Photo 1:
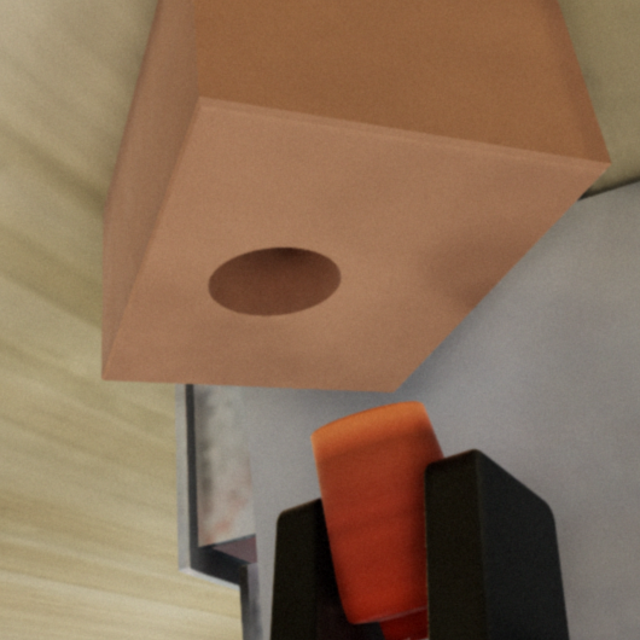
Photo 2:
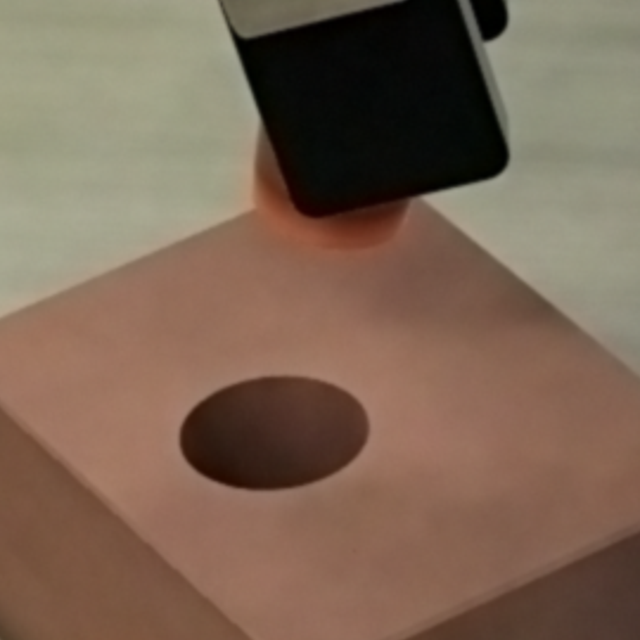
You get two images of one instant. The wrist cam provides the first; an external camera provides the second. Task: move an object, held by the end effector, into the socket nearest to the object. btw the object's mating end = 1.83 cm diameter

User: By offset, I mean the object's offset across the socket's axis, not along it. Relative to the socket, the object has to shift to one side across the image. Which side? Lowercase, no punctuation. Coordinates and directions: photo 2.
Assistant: left
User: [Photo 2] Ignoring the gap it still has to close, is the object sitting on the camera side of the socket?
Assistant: No
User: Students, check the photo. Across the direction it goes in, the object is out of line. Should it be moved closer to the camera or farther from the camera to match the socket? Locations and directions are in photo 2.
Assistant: Closer
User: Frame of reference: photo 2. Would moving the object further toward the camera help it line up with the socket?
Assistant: Yes
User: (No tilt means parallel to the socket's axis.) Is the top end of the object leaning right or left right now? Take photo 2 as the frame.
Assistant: Right
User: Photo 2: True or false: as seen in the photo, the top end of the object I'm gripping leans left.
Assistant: False
